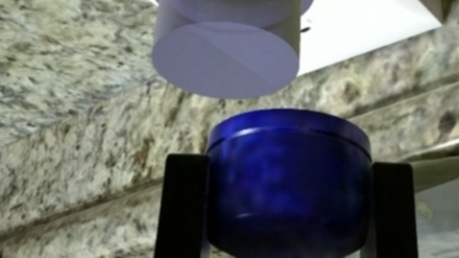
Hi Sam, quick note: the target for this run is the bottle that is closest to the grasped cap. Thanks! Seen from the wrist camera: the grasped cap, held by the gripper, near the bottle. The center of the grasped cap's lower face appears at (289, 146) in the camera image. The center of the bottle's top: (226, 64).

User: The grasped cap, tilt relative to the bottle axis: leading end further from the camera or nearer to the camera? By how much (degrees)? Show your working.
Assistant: Leading end at (289, 146)
10 mm back along its center line: (287, 196)
If it were straight, that would be at (288, 196)
The difference has a component of 0.1 px further from the camera
At about 2.06 px/mm, that's 0.1 / 2.06 = 0.0 mm
Its back end leans asin(0.0 / 10) = 0° that way
Answer: 0°

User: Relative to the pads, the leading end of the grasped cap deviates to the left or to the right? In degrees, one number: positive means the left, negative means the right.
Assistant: -1

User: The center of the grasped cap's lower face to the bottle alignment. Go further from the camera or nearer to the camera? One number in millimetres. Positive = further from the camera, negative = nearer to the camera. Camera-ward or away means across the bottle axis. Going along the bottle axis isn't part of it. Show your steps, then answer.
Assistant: Leading end at (289, 146), bottle at (226, 64)
Gap along the axis ≈ 8.2 mm
Pushed straight on, it lands at (290, 107)
Its miss has a component of 40.3 px further from the camera
Scale that way ≈ 2.67 px/mm
Offset = 40.3 / 2.67 = 15.1 mm
Answer: -15.1

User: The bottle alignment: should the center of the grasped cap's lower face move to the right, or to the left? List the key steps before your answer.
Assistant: Leading end at (289, 146), bottle at (226, 64)
Gap along the axis ≈ 8.2 mm
Pushed straight on, it lands at (290, 107)
Its miss has a component of 66.2 px to the right
Scale that way ≈ 5.42 px/mm
Offset = 66.2 / 5.42 = 12.2 mm
Answer: left

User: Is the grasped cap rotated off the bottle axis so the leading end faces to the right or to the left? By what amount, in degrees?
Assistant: right, 1°

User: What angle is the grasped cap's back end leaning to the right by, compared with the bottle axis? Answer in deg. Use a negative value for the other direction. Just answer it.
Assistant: -1
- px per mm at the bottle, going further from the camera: 2.9
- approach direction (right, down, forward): [0.01, -0.86, 0.51]
